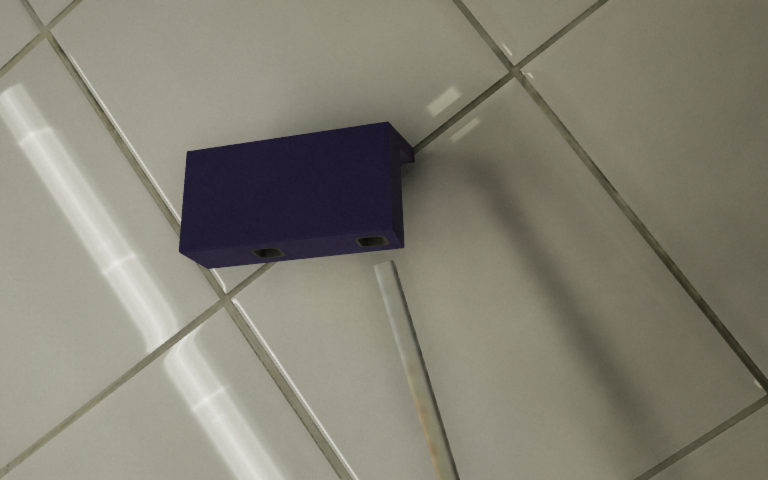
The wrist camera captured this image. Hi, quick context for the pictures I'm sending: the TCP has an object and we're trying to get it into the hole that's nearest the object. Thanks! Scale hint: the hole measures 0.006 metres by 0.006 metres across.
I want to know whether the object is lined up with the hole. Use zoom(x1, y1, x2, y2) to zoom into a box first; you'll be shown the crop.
zoom(320, 210, 460, 350)
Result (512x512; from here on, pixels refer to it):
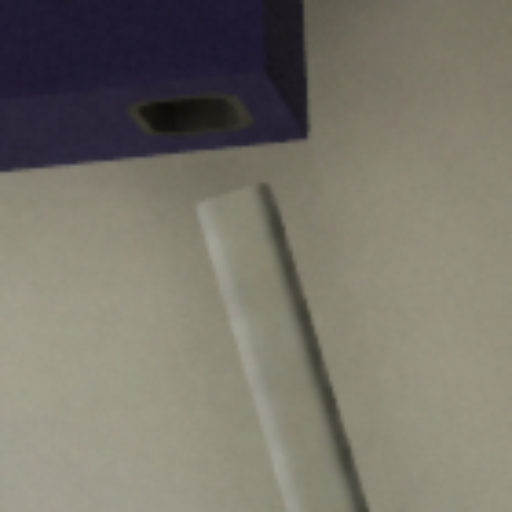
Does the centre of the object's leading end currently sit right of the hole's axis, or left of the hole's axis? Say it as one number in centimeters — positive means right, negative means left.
0.3
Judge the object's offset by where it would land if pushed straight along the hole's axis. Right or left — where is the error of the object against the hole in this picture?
Right
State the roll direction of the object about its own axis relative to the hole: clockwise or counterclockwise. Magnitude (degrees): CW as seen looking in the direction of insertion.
clockwise, 3°
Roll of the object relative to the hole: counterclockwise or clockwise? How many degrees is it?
clockwise, 3°
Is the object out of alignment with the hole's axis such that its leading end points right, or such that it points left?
left
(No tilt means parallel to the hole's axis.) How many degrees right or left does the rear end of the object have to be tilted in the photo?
14° left.
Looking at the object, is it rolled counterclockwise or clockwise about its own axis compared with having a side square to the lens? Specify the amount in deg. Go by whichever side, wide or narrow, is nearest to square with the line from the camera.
counterclockwise, 5°
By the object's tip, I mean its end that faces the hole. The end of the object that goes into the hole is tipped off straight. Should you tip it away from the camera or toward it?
away
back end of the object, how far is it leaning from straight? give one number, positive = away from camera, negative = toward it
+5°
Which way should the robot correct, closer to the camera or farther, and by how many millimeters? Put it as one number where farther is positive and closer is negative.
-2 mm
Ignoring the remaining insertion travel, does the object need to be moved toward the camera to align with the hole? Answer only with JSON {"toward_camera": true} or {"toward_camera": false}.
{"toward_camera": true}
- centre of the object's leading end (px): (235, 199)
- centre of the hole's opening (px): (190, 115)
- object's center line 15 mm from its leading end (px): (303, 426)
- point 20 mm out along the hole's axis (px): (199, 427)
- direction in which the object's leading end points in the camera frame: [-0.28, -0.93, 0.25]
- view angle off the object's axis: 78°
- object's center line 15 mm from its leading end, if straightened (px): (243, 433)
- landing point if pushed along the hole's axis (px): (232, 123)
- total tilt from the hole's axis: 15°
